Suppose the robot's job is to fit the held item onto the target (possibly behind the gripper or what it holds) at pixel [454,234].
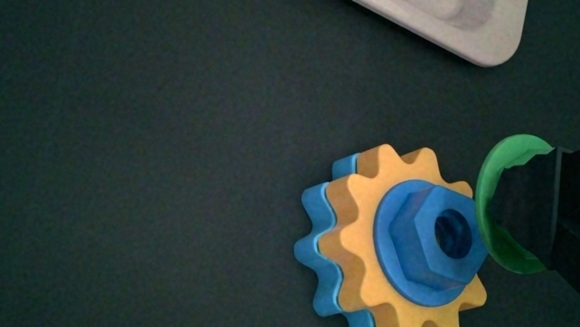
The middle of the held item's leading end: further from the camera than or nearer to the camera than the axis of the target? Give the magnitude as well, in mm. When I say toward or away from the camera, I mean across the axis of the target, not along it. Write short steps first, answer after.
Leading end at [521, 204], target at [454, 234]
Gap along the axis ≈ 23.6 mm
Pushed straight on, it lands at [454, 223]
Its miss has a component of 3.7 px further from the camera
Scale that way ≈ 2.67 px/mm
Offset = 3.7 / 2.67 = 1.4 mm
Answer: 1.4 mm further
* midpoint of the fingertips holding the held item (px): [540, 208]
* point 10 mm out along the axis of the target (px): [481, 226]
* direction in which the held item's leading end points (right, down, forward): [-0.64, 0.04, 0.77]
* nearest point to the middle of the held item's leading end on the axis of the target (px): [520, 214]
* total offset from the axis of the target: 2.9 mm
